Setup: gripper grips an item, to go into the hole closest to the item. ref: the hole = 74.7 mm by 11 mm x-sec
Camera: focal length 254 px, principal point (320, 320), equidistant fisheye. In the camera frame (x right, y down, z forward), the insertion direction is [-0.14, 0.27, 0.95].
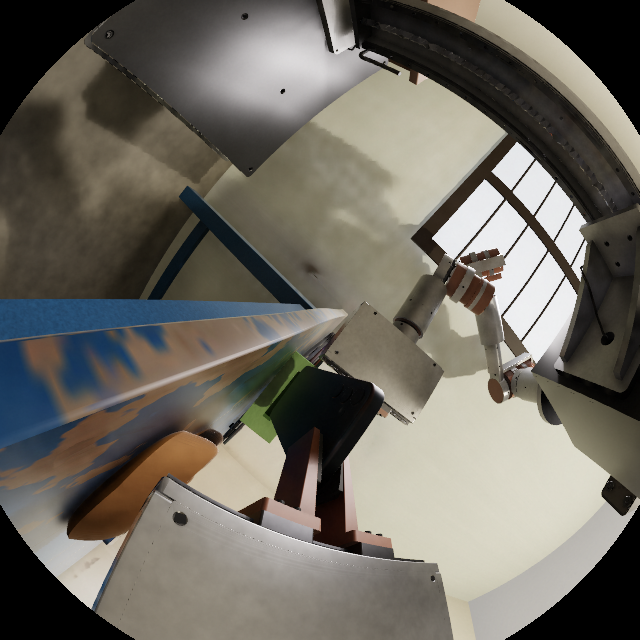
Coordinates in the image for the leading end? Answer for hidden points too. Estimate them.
(290, 392)

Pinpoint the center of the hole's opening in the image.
(284, 395)

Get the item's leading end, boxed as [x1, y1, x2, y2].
[271, 368, 309, 415]

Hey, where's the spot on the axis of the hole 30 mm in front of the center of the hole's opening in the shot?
(284, 395)

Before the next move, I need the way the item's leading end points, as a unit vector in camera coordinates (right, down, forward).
[-0.29, 0.10, 0.95]

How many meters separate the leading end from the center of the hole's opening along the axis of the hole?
Hard to tell when looking along the axis: probably 0.0000 to 0.0220 m. A side view would settle it.

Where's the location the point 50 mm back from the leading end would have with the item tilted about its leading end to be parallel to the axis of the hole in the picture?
(291, 393)

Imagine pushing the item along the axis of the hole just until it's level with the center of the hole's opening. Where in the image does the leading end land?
(290, 392)

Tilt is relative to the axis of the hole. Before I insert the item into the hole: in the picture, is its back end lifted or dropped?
Dropped

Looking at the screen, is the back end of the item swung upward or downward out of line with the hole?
downward

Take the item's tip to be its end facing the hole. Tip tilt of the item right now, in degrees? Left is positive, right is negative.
+9°

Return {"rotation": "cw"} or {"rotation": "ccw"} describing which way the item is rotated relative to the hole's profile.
{"rotation": "ccw"}

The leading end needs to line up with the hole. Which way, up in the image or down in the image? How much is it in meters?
down, 0.0038 m
